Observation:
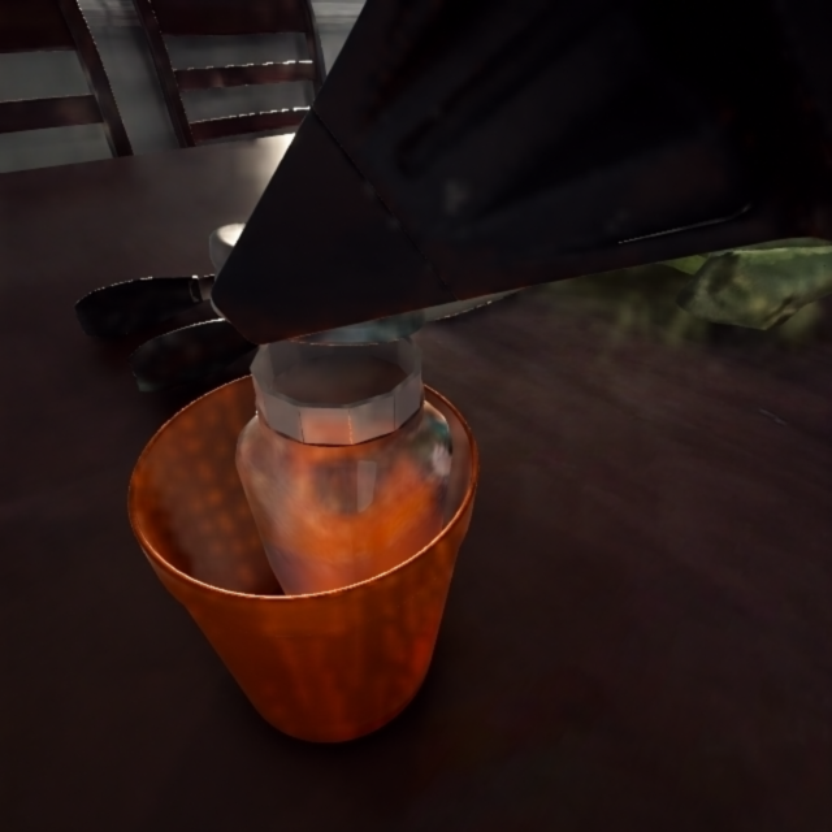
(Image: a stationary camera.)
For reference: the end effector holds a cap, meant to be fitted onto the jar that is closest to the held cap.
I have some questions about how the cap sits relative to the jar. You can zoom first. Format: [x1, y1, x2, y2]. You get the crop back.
[80, 140, 430, 490]
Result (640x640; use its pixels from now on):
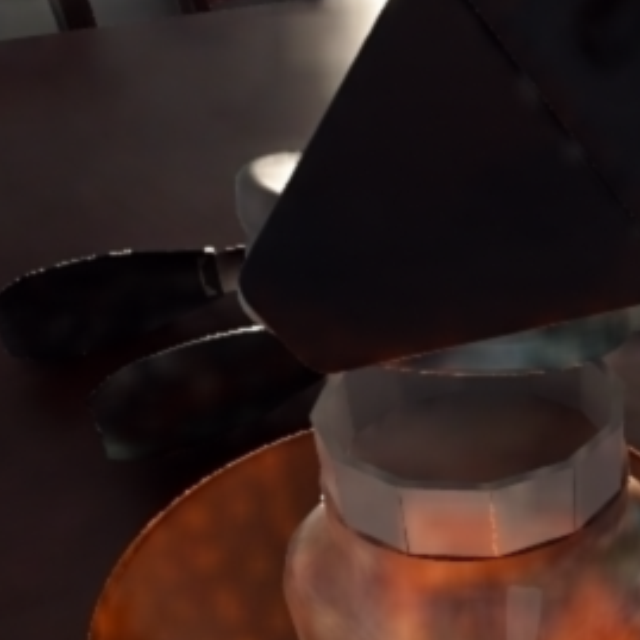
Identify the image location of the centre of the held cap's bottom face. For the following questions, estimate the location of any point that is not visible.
(443, 305)
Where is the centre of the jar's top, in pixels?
(472, 398)
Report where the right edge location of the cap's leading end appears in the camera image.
(628, 319)
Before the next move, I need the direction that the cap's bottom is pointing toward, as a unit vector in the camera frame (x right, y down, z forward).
[-0.13, 0.87, 0.47]
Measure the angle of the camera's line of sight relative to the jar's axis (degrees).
58°
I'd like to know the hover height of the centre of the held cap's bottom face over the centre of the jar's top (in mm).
10.4 mm
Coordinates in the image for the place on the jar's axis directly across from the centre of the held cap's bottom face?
(464, 316)
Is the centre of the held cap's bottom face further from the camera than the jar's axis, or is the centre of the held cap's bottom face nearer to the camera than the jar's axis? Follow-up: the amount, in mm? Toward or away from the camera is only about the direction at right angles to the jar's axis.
Further, 2.9 mm
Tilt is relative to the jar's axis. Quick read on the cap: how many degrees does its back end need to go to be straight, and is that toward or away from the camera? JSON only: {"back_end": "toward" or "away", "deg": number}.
{"back_end": "toward", "deg": 9}
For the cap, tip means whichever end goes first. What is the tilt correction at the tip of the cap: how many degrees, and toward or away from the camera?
9° away from the camera
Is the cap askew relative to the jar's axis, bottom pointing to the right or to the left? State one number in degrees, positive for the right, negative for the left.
-9
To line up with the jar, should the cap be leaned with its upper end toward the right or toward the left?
Its upper end should be leaned toward the left.
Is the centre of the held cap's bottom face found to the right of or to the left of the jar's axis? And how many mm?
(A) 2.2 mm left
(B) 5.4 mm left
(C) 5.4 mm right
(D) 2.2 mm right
A
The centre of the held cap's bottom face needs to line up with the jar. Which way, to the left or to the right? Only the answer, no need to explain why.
Right
